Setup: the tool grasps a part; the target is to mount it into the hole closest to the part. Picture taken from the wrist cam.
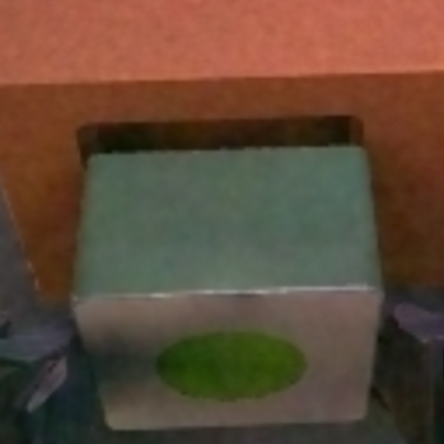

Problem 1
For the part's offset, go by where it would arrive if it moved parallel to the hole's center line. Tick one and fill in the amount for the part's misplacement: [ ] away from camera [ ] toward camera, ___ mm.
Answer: Away from camera, 1.5 mm

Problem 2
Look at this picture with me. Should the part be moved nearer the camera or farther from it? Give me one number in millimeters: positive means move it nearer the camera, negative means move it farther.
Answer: +1.5 mm

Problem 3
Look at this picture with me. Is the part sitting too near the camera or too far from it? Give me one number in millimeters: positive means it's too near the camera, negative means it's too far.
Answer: -1.5 mm

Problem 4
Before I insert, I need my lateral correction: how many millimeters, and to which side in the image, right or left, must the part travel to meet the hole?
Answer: 0.9 mm, left

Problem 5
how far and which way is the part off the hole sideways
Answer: 0.9 mm right

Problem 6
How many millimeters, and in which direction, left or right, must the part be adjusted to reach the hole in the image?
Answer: 0.9 mm, left
